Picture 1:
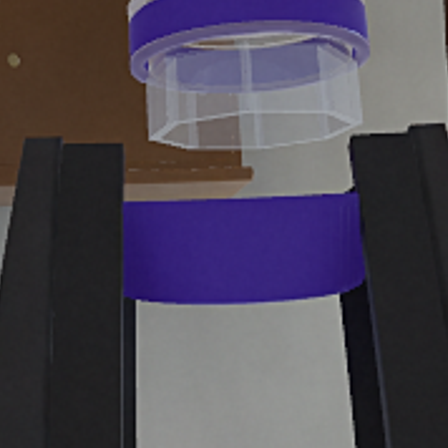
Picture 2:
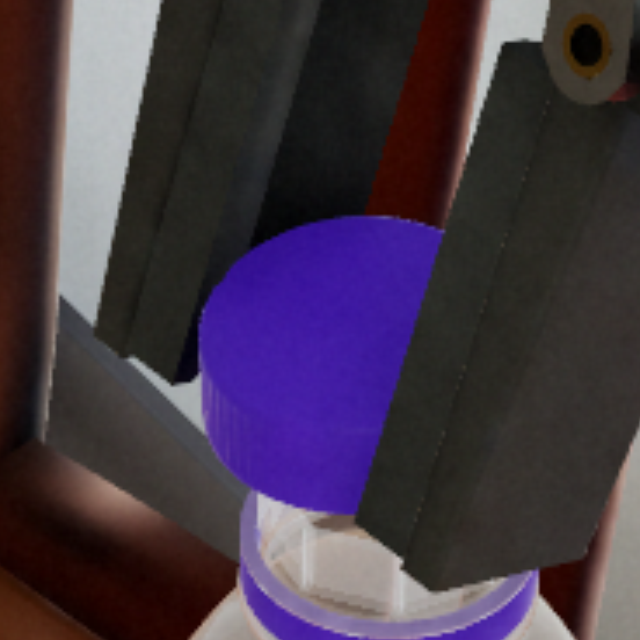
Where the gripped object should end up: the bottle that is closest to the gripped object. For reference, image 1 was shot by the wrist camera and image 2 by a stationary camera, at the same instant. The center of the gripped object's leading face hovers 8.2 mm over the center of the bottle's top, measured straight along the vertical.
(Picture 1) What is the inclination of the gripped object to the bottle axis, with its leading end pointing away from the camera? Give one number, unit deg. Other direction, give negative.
-6
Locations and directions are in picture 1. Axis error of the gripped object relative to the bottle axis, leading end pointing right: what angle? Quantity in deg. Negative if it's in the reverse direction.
+1
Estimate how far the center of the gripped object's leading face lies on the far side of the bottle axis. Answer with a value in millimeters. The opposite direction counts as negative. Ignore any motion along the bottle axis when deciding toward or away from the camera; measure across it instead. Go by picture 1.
+1.7
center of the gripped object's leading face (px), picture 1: (237, 198)
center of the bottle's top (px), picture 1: (255, 131)
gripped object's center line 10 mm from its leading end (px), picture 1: (240, 275)
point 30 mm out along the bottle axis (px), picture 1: (269, 368)
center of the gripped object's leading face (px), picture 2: (362, 401)
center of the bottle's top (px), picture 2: (391, 466)
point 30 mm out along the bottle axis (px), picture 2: (398, 241)
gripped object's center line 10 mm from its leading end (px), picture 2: (355, 331)
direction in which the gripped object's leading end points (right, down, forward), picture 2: [0.13, 0.68, 0.72]
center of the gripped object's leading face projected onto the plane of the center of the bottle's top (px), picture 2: (361, 461)
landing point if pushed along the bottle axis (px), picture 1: (233, 135)
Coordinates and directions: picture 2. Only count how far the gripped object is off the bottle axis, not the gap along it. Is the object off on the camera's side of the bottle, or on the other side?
the other side
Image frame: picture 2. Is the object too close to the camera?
No.
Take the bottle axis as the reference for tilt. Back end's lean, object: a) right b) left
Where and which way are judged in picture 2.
b
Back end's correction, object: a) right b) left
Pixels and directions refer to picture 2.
a
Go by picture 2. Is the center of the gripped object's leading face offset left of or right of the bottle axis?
left
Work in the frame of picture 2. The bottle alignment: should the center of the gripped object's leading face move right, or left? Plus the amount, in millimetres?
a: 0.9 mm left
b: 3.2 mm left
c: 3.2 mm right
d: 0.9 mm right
c
